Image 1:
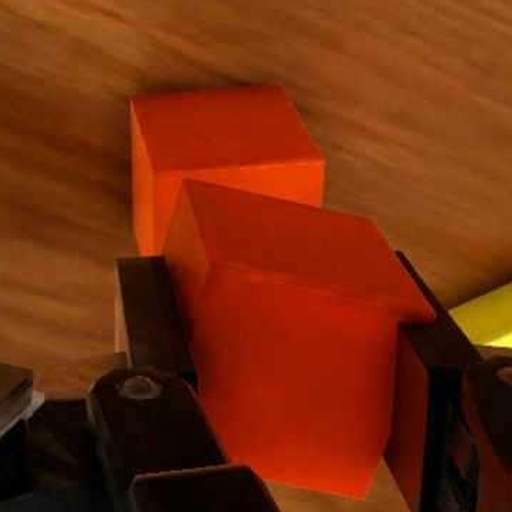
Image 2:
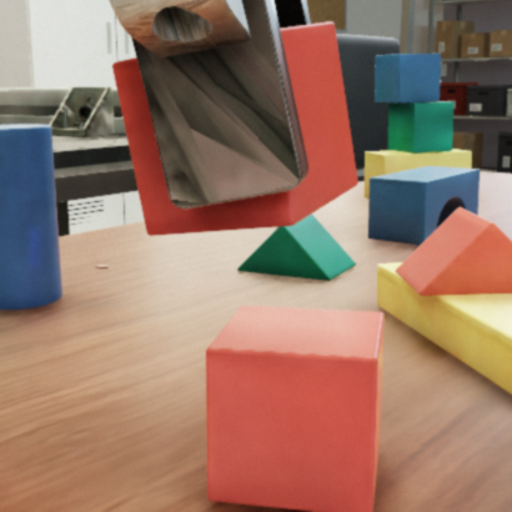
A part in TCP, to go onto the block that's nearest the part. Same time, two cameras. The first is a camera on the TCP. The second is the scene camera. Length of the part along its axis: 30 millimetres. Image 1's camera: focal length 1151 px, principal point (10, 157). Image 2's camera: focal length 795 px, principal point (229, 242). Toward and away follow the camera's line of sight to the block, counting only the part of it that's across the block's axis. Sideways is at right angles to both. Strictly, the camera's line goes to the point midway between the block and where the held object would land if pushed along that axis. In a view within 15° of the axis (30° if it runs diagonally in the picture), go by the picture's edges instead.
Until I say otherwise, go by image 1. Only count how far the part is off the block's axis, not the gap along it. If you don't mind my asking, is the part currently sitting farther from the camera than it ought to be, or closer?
closer
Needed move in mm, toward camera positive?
-8.2 mm
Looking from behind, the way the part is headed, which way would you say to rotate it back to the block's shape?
Counterclockwise.
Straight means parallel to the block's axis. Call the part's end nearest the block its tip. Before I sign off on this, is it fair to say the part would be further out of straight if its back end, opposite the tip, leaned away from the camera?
No
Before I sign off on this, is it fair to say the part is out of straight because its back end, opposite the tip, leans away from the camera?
No
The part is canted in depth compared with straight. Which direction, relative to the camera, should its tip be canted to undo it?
Toward the camera
